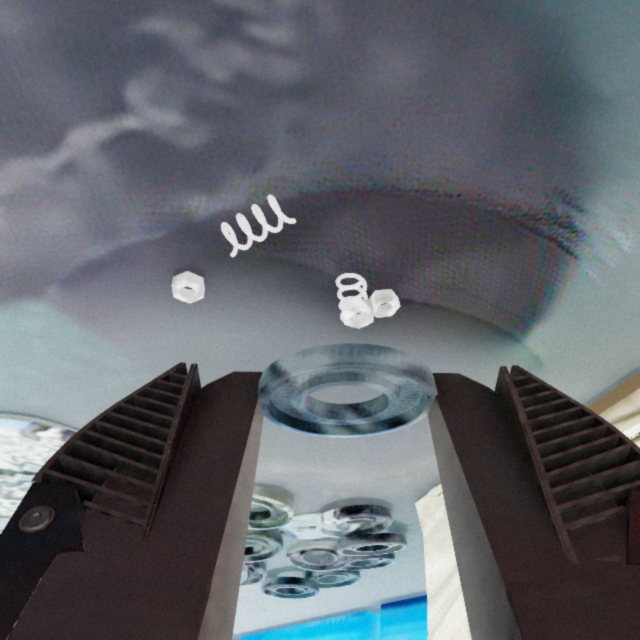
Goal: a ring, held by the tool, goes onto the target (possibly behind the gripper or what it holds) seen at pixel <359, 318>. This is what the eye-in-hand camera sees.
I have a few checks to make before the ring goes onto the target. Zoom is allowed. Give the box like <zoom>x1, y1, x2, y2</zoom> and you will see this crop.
<zoom>230, 290, 520, 580</zoom>
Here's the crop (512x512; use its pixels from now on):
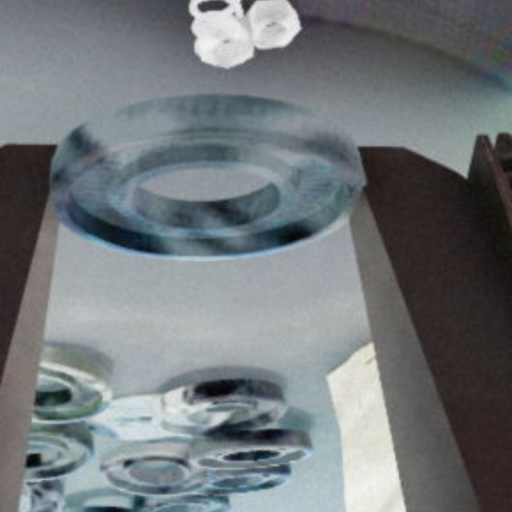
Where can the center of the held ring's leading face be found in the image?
[204, 171]
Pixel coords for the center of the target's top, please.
[228, 50]
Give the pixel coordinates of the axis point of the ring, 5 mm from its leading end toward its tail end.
[205, 201]
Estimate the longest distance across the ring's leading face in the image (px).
308 px
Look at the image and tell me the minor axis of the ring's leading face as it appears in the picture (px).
134 px
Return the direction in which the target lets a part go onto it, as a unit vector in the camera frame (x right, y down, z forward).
[-0.05, -0.74, 0.67]
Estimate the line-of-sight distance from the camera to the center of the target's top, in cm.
14.6 cm
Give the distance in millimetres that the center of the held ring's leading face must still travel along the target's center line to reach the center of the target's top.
23 mm
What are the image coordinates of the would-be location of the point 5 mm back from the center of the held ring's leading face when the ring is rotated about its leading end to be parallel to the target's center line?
[207, 198]
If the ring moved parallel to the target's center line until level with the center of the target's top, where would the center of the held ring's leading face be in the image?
[192, 59]
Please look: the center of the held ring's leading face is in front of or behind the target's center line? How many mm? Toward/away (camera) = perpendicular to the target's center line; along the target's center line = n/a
behind, 1 mm
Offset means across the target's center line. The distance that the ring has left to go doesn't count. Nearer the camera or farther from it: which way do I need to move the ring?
Nearer the camera.
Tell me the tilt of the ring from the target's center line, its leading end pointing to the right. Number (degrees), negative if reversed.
4
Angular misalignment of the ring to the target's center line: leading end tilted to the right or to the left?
right
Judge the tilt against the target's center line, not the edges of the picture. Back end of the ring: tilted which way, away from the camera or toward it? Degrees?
Away from the camera, 8°
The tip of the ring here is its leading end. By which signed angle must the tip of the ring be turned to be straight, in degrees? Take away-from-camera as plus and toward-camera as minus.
+8°
